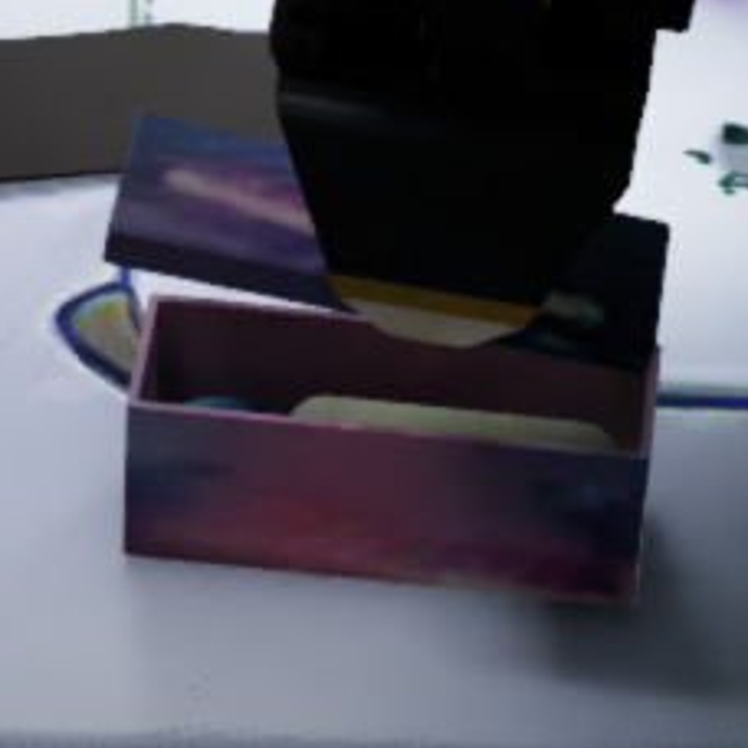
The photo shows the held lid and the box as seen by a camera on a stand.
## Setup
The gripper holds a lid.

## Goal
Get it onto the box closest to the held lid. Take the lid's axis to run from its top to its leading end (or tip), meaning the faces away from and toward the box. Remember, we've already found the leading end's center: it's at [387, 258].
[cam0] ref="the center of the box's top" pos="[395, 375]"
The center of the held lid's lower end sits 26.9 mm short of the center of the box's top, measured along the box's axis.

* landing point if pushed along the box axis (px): [379, 376]
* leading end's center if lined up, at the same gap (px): [403, 258]

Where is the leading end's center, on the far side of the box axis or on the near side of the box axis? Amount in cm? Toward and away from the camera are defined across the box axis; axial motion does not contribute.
0.05 cm to the near side

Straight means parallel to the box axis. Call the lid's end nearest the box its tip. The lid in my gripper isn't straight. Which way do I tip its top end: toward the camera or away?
Toward the camera.

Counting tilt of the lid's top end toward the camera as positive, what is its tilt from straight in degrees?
-1.6°

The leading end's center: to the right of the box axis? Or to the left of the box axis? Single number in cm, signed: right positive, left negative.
-0.28

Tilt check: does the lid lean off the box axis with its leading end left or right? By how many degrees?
7.0 deg left
